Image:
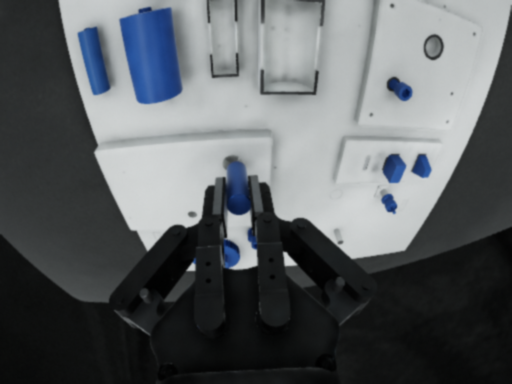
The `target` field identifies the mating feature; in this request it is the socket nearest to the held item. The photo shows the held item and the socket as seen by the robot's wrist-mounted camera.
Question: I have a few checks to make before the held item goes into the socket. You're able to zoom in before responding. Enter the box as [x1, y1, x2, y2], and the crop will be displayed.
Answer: [190, 140, 300, 250]
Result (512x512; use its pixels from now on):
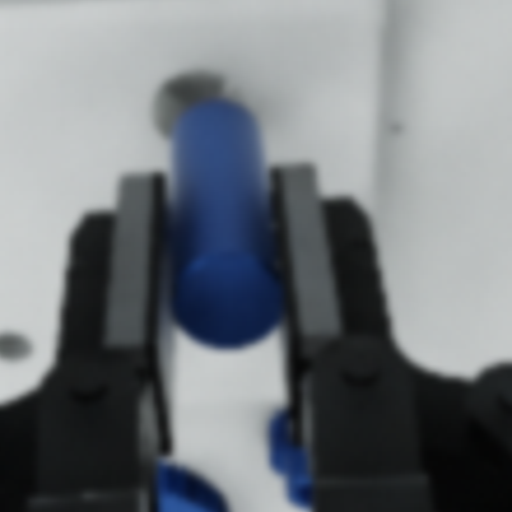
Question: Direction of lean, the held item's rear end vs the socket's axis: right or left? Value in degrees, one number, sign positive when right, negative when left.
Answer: 0.8
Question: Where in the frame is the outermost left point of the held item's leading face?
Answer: [169, 141]
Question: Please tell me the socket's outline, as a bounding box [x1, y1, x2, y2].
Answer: [151, 72, 246, 148]
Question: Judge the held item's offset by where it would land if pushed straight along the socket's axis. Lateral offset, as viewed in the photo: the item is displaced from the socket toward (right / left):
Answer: Right
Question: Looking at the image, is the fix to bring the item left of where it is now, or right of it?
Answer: The fix is to bring it left.
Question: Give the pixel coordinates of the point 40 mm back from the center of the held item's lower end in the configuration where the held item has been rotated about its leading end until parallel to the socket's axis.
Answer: [221, 310]
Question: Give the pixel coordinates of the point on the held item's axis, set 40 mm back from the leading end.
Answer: [224, 265]
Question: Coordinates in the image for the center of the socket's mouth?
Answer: [198, 111]
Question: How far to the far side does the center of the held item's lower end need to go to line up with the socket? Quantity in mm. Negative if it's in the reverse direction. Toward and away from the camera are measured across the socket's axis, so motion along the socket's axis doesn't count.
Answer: 0
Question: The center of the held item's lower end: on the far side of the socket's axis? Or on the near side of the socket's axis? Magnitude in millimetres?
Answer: 0 mm
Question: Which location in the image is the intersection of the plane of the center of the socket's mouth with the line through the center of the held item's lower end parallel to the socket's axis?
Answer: [215, 112]
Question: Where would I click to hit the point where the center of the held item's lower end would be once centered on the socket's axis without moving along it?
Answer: [199, 138]
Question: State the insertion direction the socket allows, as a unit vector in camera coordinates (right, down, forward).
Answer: [-0.07, -0.69, 0.72]
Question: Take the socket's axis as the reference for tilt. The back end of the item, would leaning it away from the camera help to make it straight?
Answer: Yes
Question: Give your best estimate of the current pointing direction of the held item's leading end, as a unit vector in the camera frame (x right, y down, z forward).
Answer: [-0.09, -0.52, 0.85]
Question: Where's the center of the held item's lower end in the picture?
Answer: [216, 140]
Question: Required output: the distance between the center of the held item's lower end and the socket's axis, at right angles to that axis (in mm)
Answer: 3 mm
